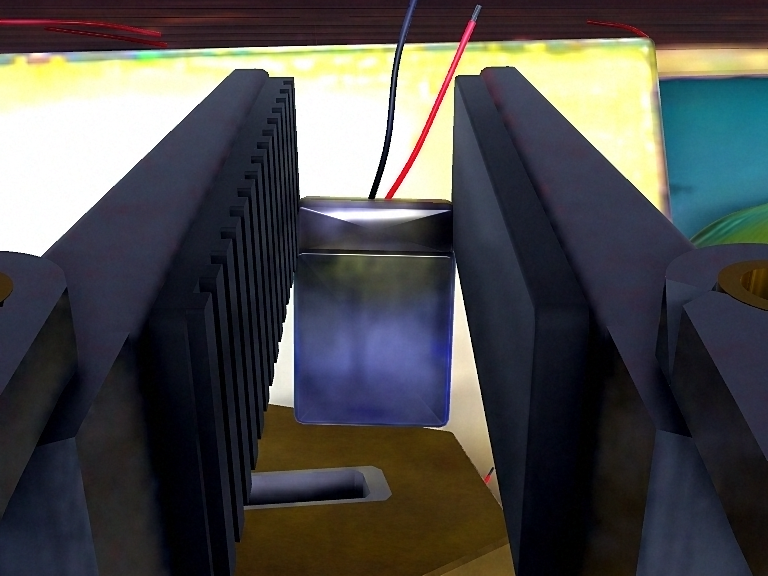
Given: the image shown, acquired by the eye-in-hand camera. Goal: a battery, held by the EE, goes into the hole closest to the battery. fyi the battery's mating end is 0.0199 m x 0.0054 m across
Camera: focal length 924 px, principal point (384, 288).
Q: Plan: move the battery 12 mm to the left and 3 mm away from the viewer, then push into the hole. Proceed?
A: Not yet. Twist the battery 11° anticlockwise, as seen from its back end. Then make that move, and guide it straight in.

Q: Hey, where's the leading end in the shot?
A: (371, 419)

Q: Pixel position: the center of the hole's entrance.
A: (281, 488)

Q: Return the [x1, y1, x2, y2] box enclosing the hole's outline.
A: [193, 469, 372, 509]

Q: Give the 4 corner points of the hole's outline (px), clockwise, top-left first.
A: (194, 479), (361, 469), (372, 497), (193, 509)

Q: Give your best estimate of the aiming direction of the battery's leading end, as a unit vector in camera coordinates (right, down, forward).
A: [-0.02, 0.97, 0.26]

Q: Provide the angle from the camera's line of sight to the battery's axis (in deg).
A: 67°

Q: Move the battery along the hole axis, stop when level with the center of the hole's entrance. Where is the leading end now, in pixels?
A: (370, 496)
